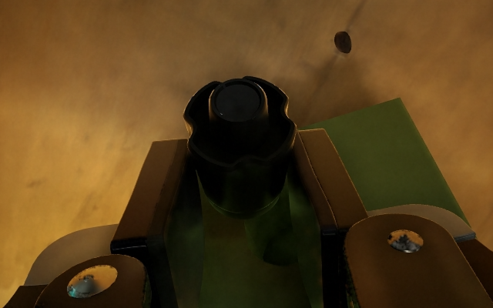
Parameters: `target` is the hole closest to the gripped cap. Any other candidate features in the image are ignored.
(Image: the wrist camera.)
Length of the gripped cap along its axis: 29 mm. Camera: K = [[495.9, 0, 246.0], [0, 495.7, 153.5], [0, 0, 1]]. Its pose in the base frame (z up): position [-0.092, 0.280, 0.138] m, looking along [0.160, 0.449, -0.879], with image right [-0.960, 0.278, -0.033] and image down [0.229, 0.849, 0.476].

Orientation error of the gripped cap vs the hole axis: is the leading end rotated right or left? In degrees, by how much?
left, 10°
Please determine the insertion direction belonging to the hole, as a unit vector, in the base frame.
[0.00, 0.93, -0.36]
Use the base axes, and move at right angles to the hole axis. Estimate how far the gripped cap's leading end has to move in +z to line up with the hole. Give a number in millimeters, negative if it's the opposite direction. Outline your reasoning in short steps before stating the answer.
Move right ≈ 5.7 mm, along [-0.97, -0.09, -0.22]
Move away from the camera ≈ -3.8 mm, along [0.24, -0.35, -0.91]
z: 5.7 × -0.22 + -3.8 × -0.91 = 2.2 mm
Final answer: 2.2
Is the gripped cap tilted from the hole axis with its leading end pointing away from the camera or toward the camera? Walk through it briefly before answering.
Leading end at (243, 184)
20 mm back along its center line: (239, 130)
If it were straight, that would be at (211, 118)
The difference has a component of 18.5 px toward the camera
At about 4.02 px/mm, that's 18.5 / 4.02 = 4.6 mm
Its tail end leans asin(4.6 / 20) = 13° that way, so its leading end points away from the camera
Final answer: away
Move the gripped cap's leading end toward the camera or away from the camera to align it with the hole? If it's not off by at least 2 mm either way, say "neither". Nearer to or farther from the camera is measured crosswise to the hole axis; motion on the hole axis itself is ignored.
toward
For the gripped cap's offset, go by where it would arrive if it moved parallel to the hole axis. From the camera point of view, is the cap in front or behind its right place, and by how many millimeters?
Behind, 3.8 mm
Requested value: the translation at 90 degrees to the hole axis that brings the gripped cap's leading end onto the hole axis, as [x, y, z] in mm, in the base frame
[-6.4, 0.8, 2.2]
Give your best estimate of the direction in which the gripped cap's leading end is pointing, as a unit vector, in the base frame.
[0.23, 0.83, -0.51]
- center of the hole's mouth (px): (289, 222)
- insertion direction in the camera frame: [0.27, 0.62, 0.74]
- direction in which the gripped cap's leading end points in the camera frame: [0.03, 0.51, 0.86]
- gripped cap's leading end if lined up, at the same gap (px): (275, 186)
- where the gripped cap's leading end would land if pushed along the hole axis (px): (260, 219)
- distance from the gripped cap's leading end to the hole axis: 6.8 mm
